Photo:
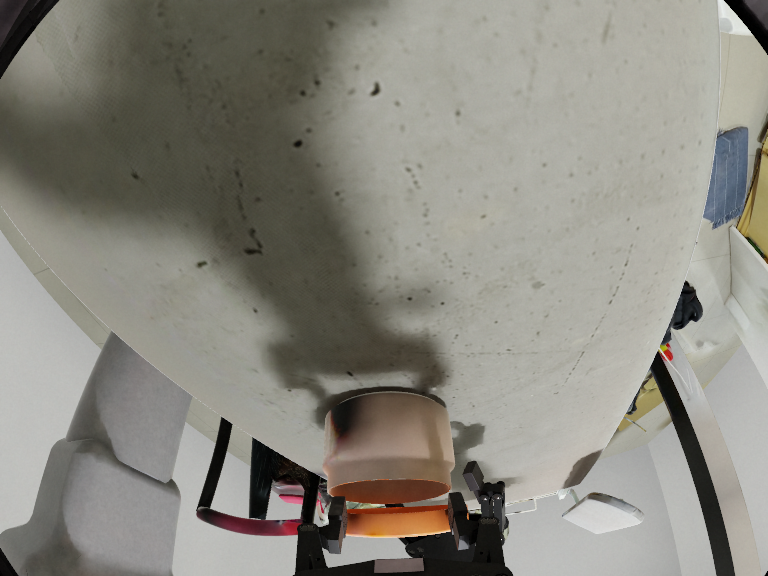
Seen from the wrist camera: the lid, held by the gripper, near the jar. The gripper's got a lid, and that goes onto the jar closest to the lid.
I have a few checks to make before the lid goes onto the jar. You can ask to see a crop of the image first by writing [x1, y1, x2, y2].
[290, 316, 550, 576]
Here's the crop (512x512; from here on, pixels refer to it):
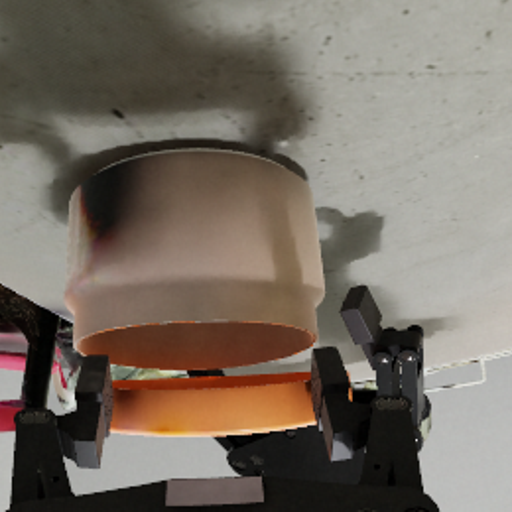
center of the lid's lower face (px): [214, 381]
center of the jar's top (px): [196, 349]
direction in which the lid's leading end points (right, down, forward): [-0.03, -0.84, 0.55]
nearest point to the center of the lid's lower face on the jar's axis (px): [197, 382]
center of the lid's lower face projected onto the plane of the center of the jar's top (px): [212, 348]

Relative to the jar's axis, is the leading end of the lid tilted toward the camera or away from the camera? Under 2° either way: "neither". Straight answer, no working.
toward

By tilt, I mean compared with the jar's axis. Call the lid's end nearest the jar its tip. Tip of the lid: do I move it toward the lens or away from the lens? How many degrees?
Away from the lens, 12°

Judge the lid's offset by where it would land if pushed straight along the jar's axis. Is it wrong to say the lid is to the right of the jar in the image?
No

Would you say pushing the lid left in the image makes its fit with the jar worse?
No
